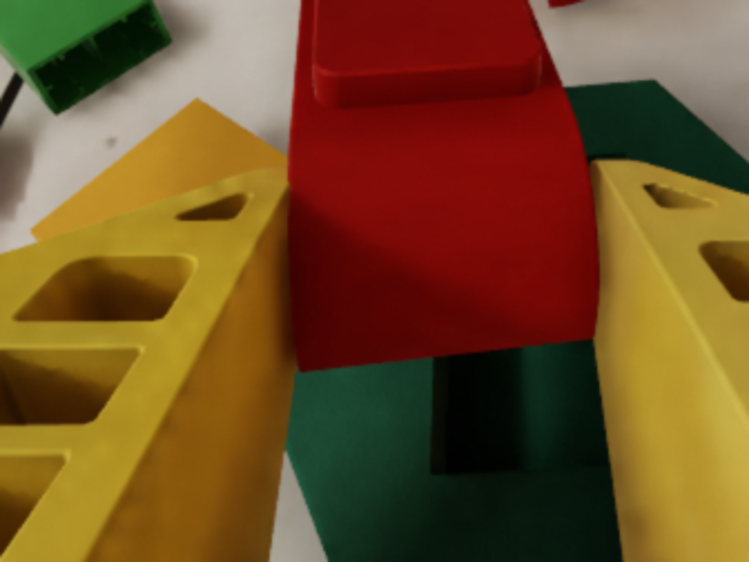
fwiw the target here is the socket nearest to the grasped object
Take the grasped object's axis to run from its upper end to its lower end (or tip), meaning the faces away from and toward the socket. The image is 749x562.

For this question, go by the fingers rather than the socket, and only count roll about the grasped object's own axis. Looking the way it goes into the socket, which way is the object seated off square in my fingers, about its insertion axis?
Counterclockwise

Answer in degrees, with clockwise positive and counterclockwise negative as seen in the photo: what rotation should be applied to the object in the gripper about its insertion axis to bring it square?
+6°
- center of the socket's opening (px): x=543, y=290
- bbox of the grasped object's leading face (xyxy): [297, 82, 595, 372]

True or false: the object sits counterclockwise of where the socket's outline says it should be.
True.

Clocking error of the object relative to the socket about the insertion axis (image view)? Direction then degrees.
CCW 8 deg
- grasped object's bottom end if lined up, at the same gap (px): x=531, y=187
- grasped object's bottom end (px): x=429, y=196

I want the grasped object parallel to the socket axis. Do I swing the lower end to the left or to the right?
right

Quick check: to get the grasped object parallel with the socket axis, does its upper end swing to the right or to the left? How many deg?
left, 9°

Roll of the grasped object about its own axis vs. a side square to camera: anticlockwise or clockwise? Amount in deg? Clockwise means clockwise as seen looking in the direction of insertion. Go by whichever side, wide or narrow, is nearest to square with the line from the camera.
anticlockwise, 5°

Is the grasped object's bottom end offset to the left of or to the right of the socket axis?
left

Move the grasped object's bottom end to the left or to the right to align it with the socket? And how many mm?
right, 13.4 mm

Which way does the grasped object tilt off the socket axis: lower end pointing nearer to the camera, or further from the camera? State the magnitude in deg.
nearer, 10°
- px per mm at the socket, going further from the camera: 6.2
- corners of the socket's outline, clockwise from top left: x=439, y=167, x=628, y=152, x=688, y=460, x=429, y=475
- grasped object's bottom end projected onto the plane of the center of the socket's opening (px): x=454, y=298
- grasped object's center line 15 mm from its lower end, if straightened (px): x=410, y=121
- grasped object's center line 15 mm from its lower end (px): x=428, y=104
